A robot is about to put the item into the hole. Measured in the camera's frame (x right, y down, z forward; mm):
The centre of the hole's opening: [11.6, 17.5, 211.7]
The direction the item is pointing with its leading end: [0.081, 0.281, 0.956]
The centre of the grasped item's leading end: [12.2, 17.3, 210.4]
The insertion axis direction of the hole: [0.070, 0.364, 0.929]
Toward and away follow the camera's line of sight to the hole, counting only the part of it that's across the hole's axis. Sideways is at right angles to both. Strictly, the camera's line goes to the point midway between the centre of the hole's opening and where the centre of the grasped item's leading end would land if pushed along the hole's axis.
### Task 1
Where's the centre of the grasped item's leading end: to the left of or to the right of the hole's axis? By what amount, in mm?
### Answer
Right, 0.7 mm
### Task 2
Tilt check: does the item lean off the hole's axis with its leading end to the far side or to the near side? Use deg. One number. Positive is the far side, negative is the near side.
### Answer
5.0
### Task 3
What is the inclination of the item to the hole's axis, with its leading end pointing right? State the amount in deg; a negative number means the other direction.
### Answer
0.8
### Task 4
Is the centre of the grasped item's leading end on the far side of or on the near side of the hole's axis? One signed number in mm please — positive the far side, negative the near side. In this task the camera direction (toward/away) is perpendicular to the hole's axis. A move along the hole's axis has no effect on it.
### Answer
-0.3
